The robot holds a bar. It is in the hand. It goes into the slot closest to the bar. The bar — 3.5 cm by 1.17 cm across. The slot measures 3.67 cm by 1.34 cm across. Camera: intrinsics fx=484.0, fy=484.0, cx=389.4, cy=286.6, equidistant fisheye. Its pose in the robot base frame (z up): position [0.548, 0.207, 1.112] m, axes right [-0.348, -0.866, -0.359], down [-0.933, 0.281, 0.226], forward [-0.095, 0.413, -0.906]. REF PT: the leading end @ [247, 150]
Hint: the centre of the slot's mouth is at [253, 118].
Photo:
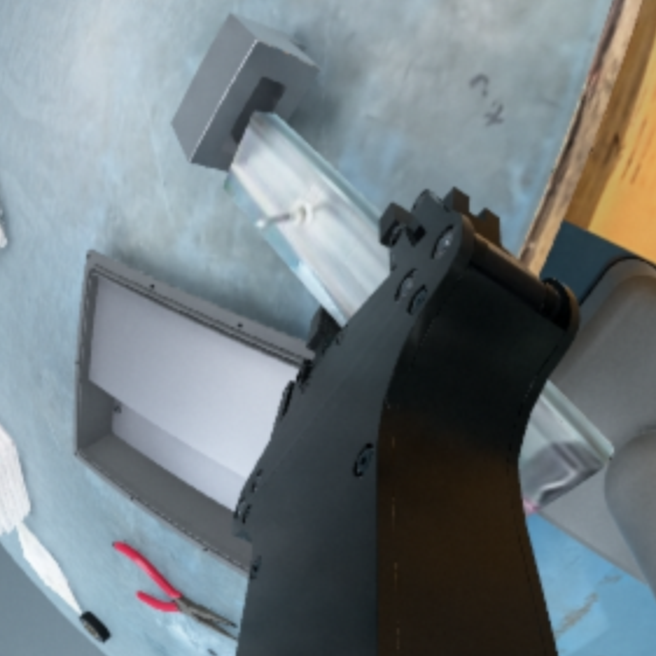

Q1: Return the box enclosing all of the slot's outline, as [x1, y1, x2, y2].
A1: [219, 75, 288, 157]

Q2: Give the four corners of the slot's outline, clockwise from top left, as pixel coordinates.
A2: [262, 75], [288, 86], [245, 157], [219, 150]

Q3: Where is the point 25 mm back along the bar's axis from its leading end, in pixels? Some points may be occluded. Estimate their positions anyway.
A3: [279, 184]

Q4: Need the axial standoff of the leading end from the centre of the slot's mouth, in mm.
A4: 14.8

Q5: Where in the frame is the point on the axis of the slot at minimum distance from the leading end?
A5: [265, 135]

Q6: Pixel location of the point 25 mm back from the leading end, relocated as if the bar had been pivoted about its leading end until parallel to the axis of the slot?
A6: [270, 185]

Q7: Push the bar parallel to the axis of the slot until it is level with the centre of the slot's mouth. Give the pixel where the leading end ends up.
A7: [236, 132]

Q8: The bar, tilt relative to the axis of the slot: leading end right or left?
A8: Left

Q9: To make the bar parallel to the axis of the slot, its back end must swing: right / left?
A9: Left

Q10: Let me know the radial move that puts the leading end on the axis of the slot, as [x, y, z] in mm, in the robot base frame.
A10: [2.8, -8.0, -3.5]

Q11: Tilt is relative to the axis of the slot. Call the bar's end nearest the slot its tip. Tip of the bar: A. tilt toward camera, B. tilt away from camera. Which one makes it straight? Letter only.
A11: B

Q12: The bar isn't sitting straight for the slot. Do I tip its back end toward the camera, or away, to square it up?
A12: Toward

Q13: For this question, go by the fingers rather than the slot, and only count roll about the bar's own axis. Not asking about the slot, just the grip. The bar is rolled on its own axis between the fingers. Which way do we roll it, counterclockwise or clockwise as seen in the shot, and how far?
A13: Clockwise, 5.8°

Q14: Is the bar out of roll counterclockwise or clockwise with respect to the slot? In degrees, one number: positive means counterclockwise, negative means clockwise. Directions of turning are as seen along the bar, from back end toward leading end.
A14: +5.6

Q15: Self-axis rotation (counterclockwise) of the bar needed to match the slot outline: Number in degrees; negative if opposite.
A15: -5.6

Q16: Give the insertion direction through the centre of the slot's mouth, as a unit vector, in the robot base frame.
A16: [0.79, 0.46, -0.40]

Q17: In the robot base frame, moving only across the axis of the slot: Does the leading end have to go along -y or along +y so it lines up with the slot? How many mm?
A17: 8.0 mm -y

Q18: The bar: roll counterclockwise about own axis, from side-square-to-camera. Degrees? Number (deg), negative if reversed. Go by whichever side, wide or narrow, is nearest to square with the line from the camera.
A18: +31.4
